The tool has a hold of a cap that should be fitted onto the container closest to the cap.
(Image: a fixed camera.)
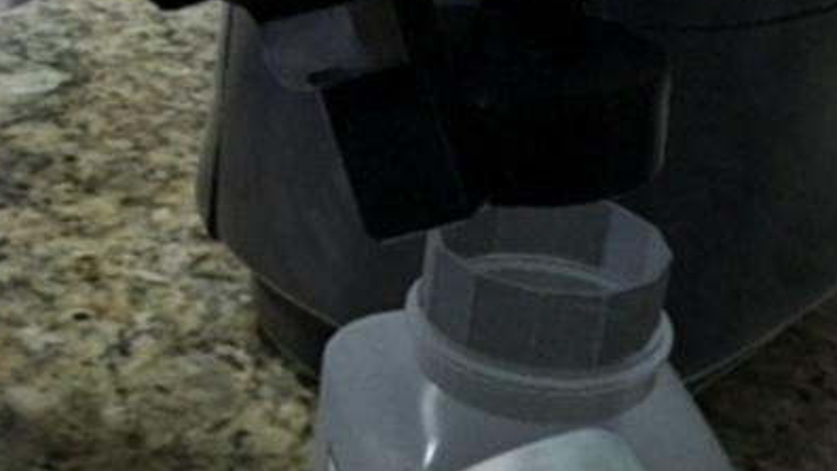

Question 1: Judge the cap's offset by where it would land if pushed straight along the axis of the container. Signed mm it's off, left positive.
10.6 mm

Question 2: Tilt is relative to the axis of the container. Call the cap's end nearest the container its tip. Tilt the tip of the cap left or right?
Left

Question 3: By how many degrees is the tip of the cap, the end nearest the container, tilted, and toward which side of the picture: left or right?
4° to the right

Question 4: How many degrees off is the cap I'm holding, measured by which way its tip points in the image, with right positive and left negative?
4°

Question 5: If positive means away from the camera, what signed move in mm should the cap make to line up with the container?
+24.3 mm
